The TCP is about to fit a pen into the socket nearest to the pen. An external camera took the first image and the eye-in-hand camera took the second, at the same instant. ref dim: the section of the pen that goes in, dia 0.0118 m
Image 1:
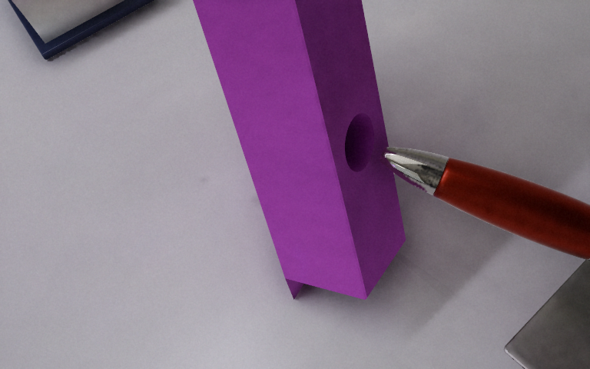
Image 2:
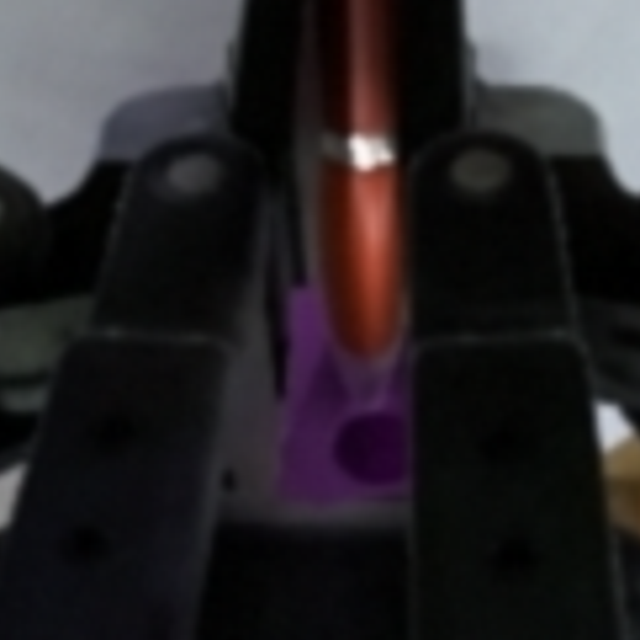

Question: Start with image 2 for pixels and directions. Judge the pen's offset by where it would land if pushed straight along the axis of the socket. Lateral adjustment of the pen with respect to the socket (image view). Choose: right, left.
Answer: Right

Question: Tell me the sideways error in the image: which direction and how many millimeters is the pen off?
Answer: Left, 1.8 mm

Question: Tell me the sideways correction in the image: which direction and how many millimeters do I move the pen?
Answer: Right, 1.8 mm

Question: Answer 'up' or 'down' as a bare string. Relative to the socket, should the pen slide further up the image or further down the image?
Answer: down

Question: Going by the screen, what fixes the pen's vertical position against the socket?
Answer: Bring it lower

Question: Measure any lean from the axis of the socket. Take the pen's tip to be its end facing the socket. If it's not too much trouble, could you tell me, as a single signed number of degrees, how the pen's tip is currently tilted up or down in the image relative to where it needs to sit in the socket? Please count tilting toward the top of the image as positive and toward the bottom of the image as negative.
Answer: -28°

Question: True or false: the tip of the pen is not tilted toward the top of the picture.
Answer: True
